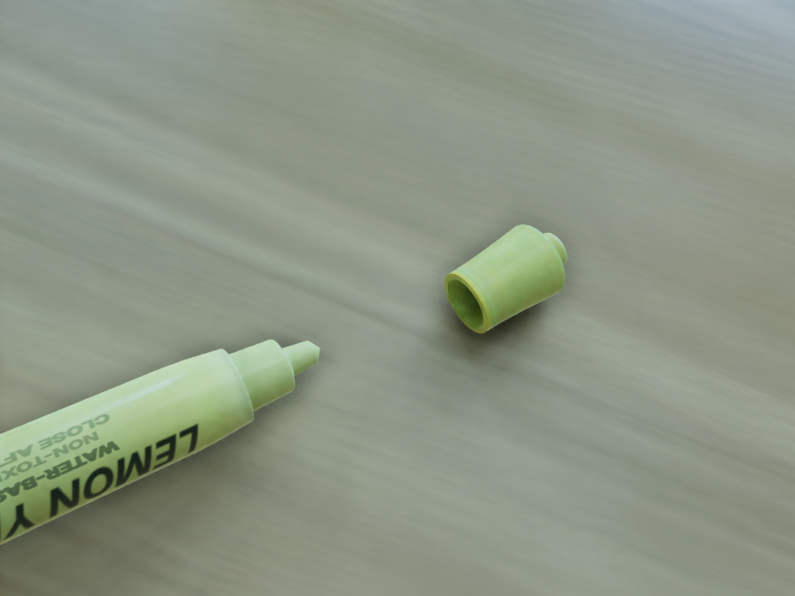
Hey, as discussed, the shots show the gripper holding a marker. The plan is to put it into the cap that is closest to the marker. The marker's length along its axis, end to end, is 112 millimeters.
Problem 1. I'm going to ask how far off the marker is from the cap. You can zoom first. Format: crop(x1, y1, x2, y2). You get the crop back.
crop(140, 40, 560, 460)
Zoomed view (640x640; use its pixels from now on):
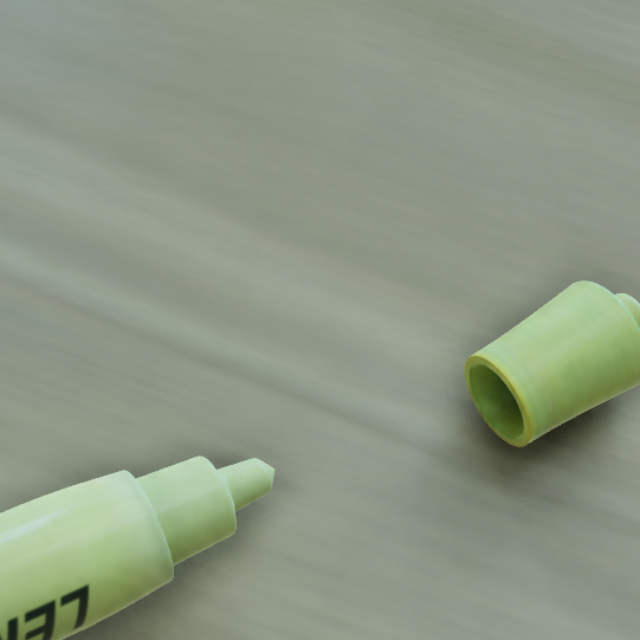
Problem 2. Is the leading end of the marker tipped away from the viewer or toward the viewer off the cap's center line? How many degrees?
Away, 5 deg
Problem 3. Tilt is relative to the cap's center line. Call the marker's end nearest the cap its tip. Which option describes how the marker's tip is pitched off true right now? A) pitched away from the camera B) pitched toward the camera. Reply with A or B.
A
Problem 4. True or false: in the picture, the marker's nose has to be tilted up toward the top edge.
True
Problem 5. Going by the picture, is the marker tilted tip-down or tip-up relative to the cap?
tip-down
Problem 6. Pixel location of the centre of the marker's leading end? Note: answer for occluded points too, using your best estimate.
[275, 469]
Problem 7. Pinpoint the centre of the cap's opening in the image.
[495, 401]
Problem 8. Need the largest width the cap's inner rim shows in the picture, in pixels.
86 px
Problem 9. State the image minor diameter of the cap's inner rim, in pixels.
35 px
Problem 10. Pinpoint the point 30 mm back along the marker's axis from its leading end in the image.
[69, 559]
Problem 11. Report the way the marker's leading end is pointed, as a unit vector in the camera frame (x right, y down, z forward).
[0.84, -0.36, 0.42]
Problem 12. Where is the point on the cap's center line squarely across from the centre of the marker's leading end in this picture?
[304, 519]
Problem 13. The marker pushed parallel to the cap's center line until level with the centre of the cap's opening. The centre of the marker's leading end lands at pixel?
[468, 354]
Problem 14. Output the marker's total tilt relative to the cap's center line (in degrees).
9 deg
